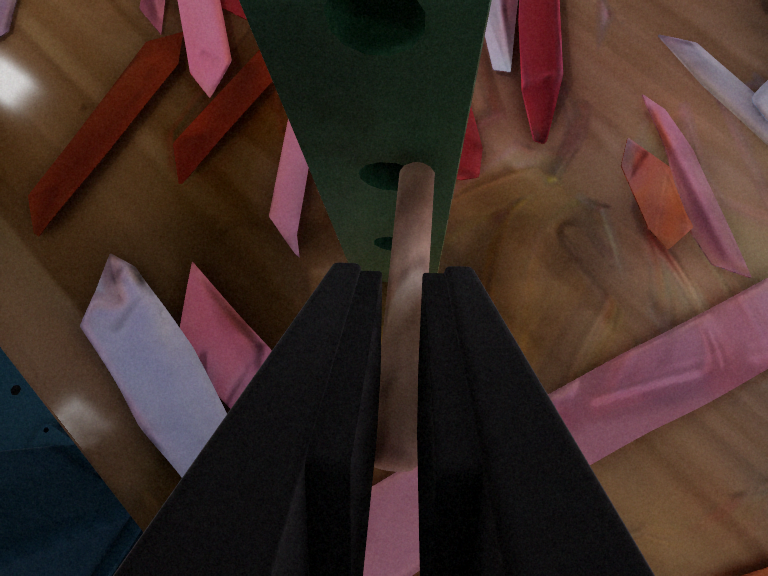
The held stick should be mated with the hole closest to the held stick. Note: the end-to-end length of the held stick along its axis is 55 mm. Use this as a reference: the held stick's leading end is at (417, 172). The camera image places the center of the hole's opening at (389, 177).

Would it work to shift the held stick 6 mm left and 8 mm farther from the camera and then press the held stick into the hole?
No. Swing the held stick's tail end 15° farther from the camera, pivoting on its leading end. Then make that move, and slide it straight in.
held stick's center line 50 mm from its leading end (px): (395, 432)
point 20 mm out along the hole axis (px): (379, 268)
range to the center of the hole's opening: 10.8 cm
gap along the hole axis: 2 mm
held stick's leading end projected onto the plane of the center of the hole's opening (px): (418, 161)
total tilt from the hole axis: 15°
